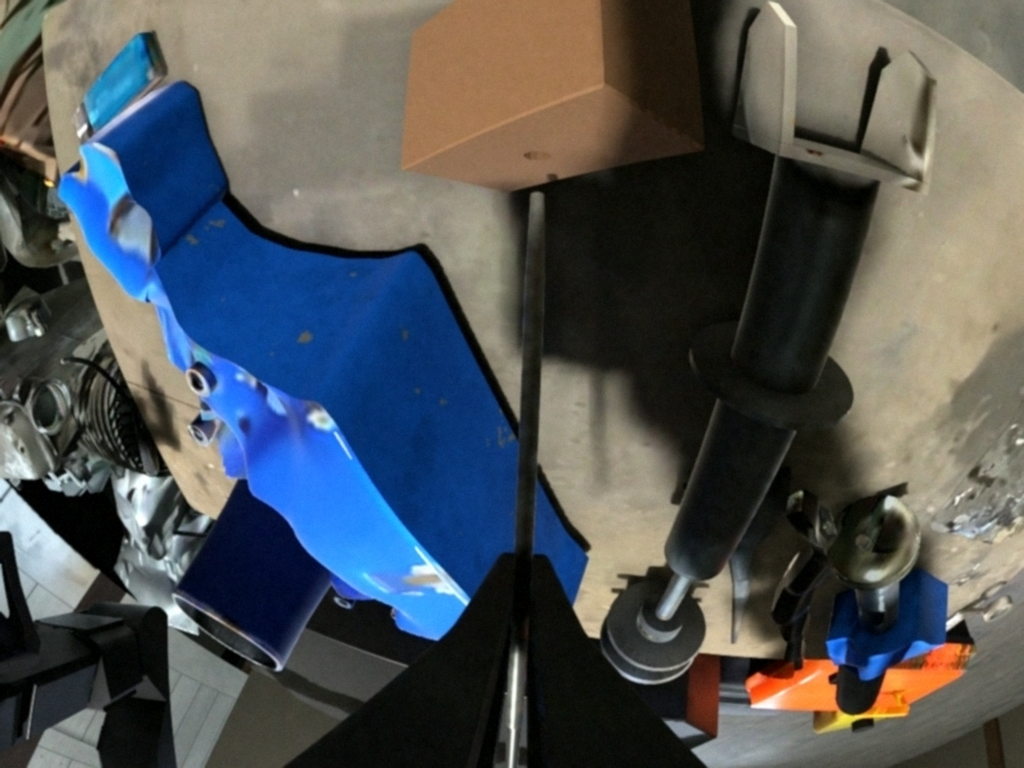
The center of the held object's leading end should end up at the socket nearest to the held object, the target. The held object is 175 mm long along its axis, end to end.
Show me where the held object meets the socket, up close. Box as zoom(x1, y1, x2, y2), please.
zoom(420, 140, 650, 370)
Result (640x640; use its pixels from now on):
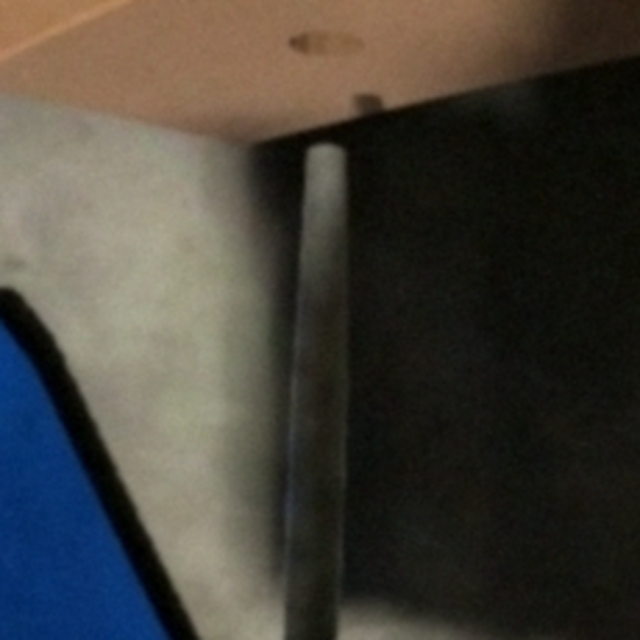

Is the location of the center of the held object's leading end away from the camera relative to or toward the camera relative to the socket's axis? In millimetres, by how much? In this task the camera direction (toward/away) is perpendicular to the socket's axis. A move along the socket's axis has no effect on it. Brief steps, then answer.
Leading end at [327, 151], socket at [326, 44]
Gap along the axis ≈ 8.4 mm
Pushed straight in, it lands at [328, 54]
Its miss has a component of 10.1 px away from the camera
Scale that way ≈ 4.03 px/mm
Offset = 10.1 / 4.03 = 2.5 mm
=> Away, 2.5 mm

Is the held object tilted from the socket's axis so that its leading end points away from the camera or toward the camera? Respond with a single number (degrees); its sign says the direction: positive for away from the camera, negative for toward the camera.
6

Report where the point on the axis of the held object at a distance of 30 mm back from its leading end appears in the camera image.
[314, 524]

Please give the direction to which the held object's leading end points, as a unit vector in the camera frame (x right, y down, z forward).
[0.04, -1.00, -0.03]

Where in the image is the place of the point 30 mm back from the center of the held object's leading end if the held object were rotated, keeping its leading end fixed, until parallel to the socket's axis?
[319, 525]
